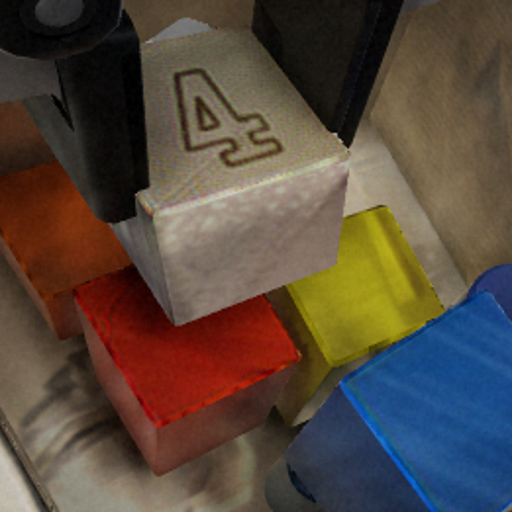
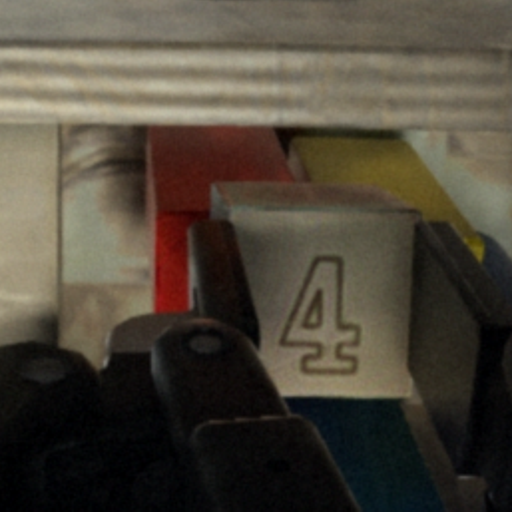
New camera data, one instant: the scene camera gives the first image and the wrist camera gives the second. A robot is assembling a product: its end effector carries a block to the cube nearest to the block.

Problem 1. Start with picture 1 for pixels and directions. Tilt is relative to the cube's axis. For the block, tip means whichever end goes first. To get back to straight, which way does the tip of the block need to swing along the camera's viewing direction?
Away from the camera
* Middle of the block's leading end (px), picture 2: (291, 264)
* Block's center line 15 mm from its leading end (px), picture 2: (306, 284)
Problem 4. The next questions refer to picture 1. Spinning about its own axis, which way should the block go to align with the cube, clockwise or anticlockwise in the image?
It should go anticlockwise.
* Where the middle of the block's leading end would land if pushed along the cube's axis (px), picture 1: (213, 261)
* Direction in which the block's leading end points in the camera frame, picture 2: [0.02, -0.15, 0.99]
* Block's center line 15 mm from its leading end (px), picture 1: (212, 170)
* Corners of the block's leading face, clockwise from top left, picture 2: (210, 180), (379, 183), (370, 347), (205, 343)
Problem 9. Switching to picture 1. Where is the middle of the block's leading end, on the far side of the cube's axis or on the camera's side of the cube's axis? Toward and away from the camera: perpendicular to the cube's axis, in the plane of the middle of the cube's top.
Far side
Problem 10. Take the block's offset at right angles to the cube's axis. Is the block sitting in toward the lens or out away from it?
out
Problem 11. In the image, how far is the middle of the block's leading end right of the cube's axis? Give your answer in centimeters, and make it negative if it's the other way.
0.2
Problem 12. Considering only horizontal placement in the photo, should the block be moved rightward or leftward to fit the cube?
It should be moved leftward.
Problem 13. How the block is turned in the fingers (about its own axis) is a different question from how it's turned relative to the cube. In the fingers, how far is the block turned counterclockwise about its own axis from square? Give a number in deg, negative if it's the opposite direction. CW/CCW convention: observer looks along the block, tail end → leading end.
-1
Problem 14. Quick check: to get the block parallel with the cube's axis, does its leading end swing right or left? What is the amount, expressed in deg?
8° left
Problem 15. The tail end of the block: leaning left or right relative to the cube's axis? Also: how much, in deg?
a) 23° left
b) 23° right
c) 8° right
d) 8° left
d
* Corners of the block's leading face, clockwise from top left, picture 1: (90, 196), (254, 149), (338, 266), (175, 330)
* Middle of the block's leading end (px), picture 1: (218, 232)
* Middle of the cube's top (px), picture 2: (231, 281)
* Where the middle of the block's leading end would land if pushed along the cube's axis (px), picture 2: (281, 236)
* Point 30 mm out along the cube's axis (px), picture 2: (249, 364)
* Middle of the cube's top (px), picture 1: (193, 323)
